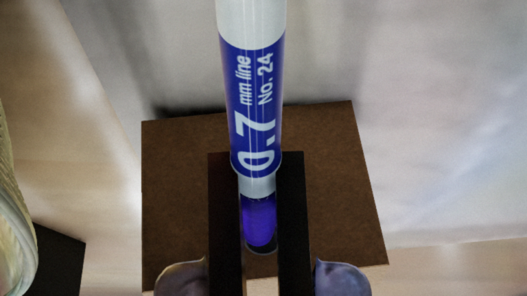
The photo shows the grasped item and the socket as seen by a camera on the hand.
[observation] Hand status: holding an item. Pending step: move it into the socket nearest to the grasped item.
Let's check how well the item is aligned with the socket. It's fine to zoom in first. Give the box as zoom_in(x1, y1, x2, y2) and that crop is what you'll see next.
zoom_in(180, 126, 350, 296)
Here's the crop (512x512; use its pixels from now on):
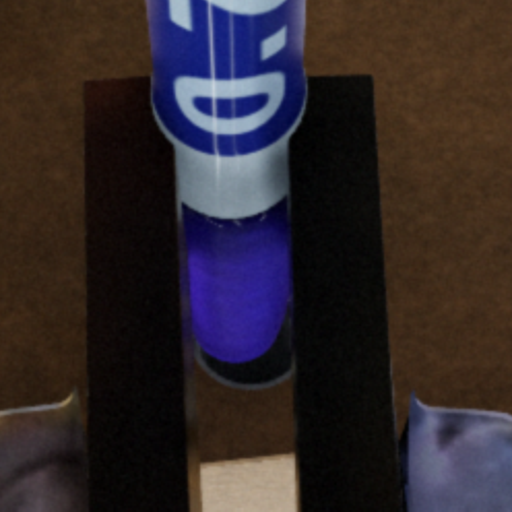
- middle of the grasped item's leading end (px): (236, 319)
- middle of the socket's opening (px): (251, 330)
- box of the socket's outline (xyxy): [194, 278, 307, 384]
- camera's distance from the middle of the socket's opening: 20.6 cm
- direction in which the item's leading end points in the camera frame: [0.00, 0.45, 0.90]
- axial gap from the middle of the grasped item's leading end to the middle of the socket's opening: 17.5 mm
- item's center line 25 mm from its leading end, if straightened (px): (229, 213)
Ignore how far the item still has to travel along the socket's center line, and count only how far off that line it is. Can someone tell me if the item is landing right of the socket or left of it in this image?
It's landing left of it.
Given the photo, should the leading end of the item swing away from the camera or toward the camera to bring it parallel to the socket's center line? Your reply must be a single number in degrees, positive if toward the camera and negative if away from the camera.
5
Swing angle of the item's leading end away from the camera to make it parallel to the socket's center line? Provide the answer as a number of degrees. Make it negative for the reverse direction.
-5
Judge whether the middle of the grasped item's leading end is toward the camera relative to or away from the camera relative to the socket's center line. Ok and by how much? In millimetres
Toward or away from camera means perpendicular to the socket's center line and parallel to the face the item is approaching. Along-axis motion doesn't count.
toward, 5.9 mm
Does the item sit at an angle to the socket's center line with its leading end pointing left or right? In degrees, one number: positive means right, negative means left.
-1
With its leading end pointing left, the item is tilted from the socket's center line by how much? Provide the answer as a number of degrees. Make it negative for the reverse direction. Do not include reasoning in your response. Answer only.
1
